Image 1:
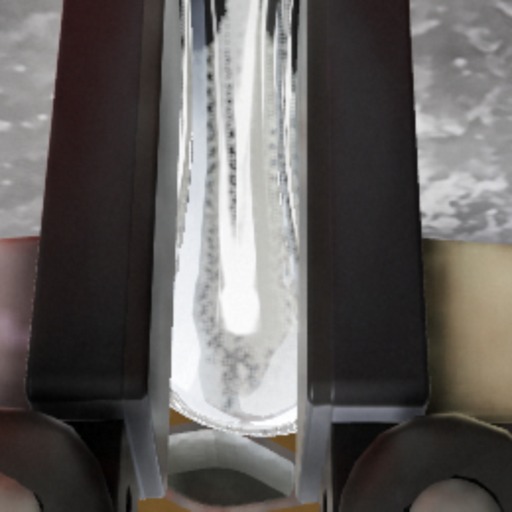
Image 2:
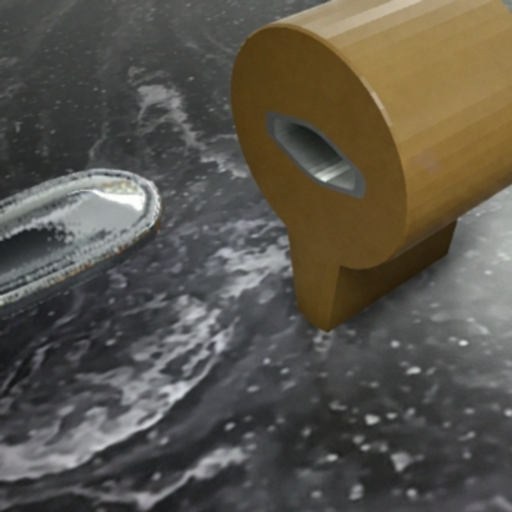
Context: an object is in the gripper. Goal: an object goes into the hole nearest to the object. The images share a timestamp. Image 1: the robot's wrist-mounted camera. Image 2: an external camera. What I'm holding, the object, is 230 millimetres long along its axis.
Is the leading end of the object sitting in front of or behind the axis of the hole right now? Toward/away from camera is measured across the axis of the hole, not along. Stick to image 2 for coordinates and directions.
Behind

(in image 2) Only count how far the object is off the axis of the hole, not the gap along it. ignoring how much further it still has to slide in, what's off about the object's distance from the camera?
it's too far

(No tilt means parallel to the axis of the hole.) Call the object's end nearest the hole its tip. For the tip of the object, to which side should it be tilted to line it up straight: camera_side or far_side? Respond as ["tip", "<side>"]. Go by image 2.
["tip", "far_side"]

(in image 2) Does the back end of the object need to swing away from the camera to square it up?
No
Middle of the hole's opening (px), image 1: (217, 467)
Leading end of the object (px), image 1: (240, 419)
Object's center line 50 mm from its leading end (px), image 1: (234, 211)
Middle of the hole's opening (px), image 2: (313, 153)
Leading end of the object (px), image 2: (154, 188)
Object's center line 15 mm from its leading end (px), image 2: (67, 228)
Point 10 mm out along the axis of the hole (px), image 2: (270, 175)
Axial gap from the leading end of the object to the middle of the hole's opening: 29.2 mm
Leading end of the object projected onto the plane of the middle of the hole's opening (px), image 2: (295, 123)
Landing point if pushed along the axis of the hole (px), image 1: (248, 503)
